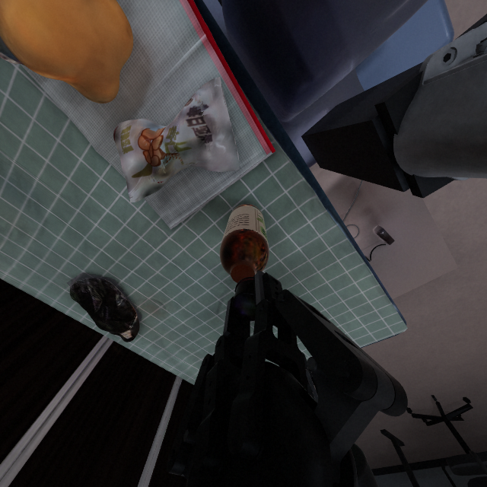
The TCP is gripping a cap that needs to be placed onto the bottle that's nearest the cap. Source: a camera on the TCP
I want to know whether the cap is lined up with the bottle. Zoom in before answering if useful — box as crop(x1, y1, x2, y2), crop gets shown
crop(210, 240, 310, 340)
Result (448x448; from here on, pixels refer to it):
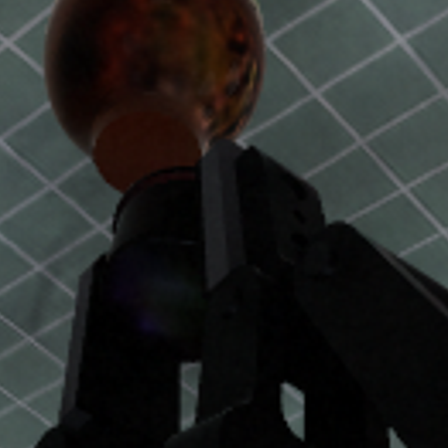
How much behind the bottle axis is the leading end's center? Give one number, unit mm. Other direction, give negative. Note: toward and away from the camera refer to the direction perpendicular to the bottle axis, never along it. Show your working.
Leading end at (192, 233), bottle at (147, 156)
Gap along the axis ≈ 28.7 mm
Pushed straight on, it lands at (191, 149)
Its miss has a component of 9.0 px toward the viewer
Scale that way ≈ 3.3 px/mm
Offset = 9.0 / 3.3 = 2.7 mm
Answer: -2.7
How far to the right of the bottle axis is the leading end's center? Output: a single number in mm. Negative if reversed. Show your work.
Leading end at (192, 233), bottle at (147, 156)
Gap along the axis ≈ 28.7 mm
Pushed straight on, it lands at (191, 149)
Its miss has a component of 44.1 px to the right
Scale that way ≈ 4.16 px/mm
Offset = 44.1 / 4.16 = 10.6 mm
Answer: +10.6
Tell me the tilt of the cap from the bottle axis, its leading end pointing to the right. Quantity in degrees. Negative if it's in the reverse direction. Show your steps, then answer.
Leading end at (192, 233)
20 mm back along its center line: (178, 300)
If it were straight, that would be at (193, 309)
The difference has a component of 15.5 px to the left
At about 5.4 px/mm, that's 15.5 / 5.4 = 2.9 mm
Its rear end leans asin(2.9 / 20) = 8° that way, so its leading end points to the right
Answer: +8
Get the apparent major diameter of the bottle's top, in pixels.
109 px
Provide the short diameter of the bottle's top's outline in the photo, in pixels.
85 px
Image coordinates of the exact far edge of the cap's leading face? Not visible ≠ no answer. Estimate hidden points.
(189, 296)
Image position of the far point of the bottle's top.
(147, 198)
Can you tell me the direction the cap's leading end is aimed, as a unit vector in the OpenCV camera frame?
[0.18, -0.38, 0.91]
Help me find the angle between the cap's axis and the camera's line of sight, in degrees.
38 degrees
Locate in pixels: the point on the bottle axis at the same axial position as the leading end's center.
(141, 241)
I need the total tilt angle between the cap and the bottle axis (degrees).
10 degrees
